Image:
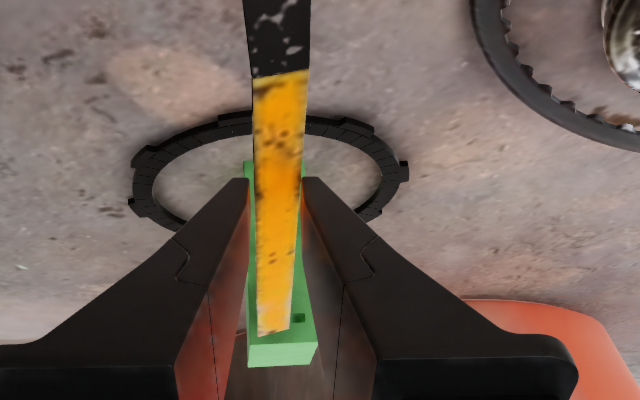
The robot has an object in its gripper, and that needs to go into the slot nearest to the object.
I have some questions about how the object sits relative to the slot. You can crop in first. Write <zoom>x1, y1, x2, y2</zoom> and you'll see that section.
<zoom>220, 260, 330, 370</zoom>
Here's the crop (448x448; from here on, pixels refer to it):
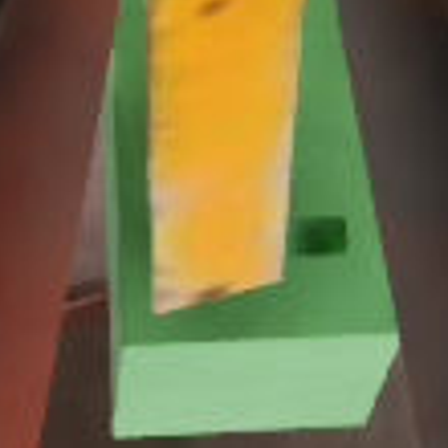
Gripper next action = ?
Tilt the object's back end 4 deg right and 4 deg towards the camera, pivoting on its leading end. Turn it 12 deg clockwise, as seen from its back end. Shift the object 3 mm right and 8 mm away from the camera. Then slide it straight in.
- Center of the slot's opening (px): [269, 238]
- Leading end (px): [217, 293]
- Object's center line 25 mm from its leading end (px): [218, 180]
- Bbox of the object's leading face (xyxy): [152, 271, 282, 315]
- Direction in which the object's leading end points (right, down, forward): [-0.06, 0.52, 0.85]
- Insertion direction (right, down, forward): [-0.12, 0.45, 0.88]
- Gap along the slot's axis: 8 mm
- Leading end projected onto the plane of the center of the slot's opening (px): [212, 317]
